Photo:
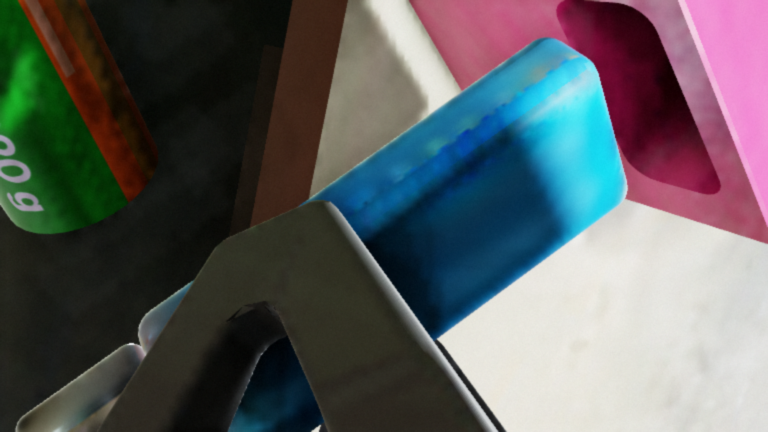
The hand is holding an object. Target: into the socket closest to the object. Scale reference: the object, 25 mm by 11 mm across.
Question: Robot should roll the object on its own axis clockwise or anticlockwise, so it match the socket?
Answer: anticlockwise
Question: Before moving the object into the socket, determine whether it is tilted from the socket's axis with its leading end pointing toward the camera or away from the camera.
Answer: Toward
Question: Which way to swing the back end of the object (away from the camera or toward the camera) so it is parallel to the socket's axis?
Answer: Toward
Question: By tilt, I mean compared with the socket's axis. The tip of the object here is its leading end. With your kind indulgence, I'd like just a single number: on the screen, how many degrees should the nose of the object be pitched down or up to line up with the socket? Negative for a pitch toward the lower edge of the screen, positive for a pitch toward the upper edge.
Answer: +9°
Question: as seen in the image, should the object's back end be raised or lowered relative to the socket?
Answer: it should be lowered.
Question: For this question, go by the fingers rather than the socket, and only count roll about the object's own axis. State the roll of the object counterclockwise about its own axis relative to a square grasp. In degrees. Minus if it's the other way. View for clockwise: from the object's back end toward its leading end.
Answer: -4
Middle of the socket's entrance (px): [638, 100]
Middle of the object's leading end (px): [595, 114]
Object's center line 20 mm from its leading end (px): [466, 207]
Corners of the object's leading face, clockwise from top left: [547, 23], [602, 57], [638, 197], [589, 159]
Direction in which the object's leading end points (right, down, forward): [0.81, -0.58, 0.10]
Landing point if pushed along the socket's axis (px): [623, 86]
